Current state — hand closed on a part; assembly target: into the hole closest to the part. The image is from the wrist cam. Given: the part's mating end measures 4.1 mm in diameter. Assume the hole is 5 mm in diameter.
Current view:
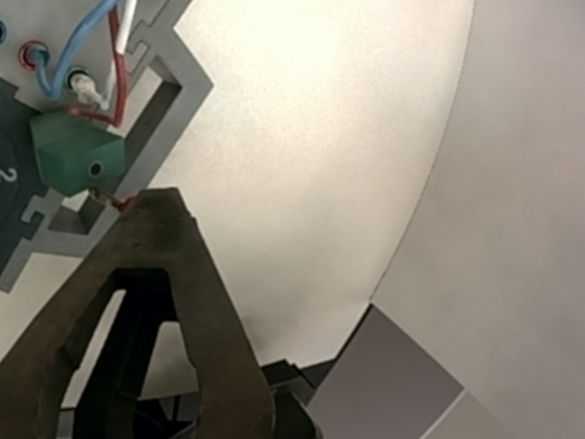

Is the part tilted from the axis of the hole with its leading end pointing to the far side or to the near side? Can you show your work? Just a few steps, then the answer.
If it were straight, the part would be seen about 45° from end-on
It's seen about 48° from end-on
Its rear end leans 48 - 45 = 3° to the far side, so its leading end points to the near side
=> Near side
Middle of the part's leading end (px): (90, 190)
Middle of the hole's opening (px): (95, 169)
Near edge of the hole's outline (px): (90, 167)
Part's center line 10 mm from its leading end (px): (110, 201)
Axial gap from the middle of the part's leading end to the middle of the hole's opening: 2.2 mm
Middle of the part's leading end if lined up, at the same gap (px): (99, 171)
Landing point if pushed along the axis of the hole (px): (86, 187)
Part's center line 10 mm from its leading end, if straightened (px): (110, 200)
